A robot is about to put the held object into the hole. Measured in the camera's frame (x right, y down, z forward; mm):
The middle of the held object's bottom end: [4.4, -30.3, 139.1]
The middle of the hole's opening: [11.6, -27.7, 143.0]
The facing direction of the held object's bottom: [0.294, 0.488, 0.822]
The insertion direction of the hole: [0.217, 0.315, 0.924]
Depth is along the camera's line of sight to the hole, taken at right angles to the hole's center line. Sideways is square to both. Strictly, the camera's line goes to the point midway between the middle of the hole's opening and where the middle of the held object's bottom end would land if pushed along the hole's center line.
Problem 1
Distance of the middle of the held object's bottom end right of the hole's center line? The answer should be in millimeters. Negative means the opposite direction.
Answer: -5.5
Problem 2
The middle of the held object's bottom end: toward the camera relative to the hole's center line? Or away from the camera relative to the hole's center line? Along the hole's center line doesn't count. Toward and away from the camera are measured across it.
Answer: Away
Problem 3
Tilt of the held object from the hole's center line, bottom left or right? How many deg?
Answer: Right, 2 degrees
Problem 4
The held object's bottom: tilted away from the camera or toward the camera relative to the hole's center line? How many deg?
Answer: Toward, 12 degrees
